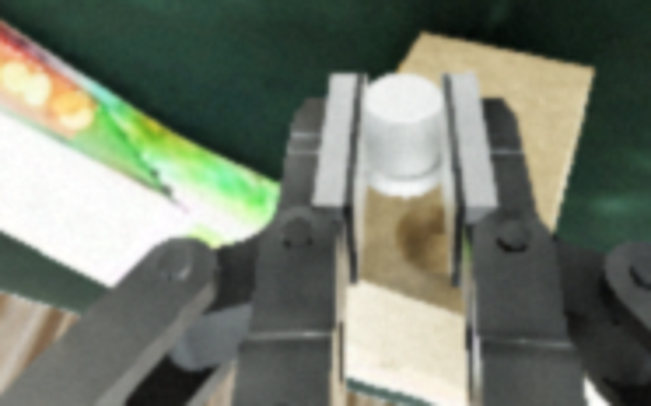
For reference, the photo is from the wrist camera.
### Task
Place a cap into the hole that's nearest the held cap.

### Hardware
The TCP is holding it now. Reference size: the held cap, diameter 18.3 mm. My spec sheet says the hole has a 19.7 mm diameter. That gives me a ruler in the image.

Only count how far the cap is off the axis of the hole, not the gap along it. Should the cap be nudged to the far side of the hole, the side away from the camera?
Yes

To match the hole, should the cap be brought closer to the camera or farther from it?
Farther

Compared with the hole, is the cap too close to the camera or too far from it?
Too close

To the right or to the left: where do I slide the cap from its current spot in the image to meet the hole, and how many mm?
To the right, 8.4 mm

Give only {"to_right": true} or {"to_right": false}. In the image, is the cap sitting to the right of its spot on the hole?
{"to_right": false}

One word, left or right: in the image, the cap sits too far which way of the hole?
left
